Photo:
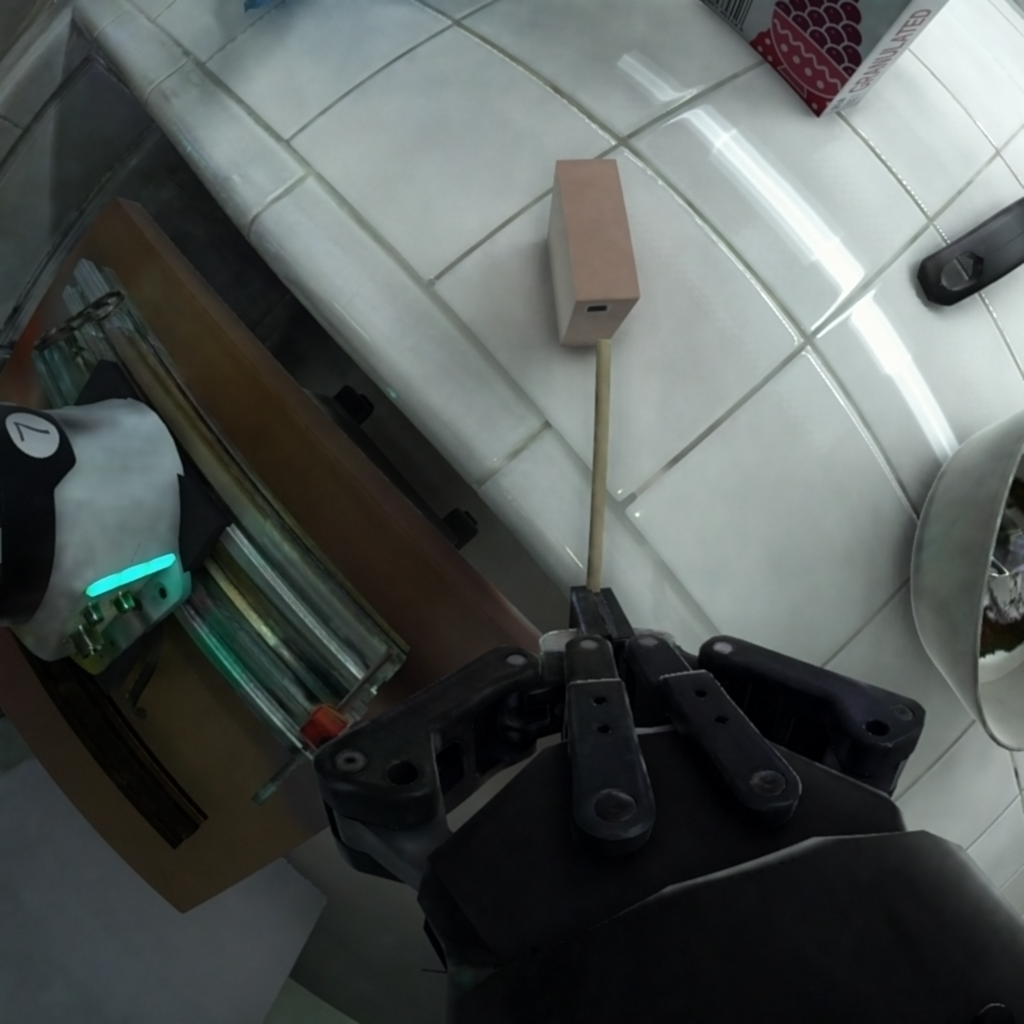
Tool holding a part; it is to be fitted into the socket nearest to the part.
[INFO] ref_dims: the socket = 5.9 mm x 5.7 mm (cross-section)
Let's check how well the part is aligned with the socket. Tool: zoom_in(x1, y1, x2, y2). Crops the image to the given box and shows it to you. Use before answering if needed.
zoom_in(520, 250, 710, 440)
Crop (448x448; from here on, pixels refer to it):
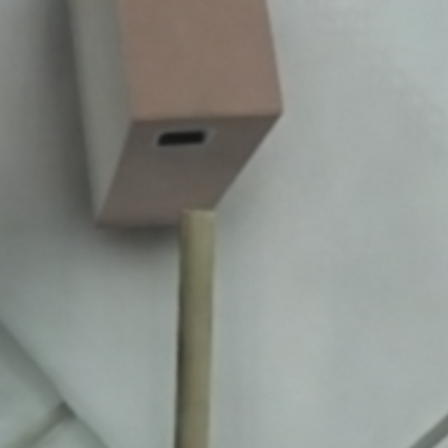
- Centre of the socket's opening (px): [182, 138]
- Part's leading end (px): [197, 211]
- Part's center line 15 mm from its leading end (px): [194, 336]
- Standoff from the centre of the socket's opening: 9 mm
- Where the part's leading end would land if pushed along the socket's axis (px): [188, 138]
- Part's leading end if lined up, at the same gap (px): [192, 211]

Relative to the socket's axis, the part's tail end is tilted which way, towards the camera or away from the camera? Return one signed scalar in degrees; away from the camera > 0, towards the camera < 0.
+14.6

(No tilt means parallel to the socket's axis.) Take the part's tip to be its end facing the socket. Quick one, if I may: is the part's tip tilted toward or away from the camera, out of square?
Toward

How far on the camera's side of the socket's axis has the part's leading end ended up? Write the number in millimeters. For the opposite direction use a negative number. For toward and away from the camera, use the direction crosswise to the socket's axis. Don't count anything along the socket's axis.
0

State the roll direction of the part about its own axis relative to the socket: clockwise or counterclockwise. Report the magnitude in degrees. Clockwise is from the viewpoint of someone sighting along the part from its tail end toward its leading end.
Hard to tell from this view: probably between 5.0 degrees clockwise and 28.0 degrees counterclockwise. A closer look or another angle would help.

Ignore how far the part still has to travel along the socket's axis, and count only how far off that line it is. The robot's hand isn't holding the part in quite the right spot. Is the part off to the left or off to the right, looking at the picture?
It's off to the right.

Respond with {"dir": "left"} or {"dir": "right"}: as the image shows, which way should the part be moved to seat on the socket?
{"dir": "left"}

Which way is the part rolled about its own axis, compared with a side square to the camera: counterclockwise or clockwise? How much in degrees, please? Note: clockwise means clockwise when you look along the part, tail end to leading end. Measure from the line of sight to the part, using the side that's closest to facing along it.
Hard to tell from this view: somewhere between 10.0 degrees clockwise and 23.0 degrees counterclockwise. I'd look again from closer, or from another side.

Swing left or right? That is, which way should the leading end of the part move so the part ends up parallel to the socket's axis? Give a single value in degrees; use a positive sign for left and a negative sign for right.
+7.8

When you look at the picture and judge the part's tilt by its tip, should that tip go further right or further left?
The tip should go further left.
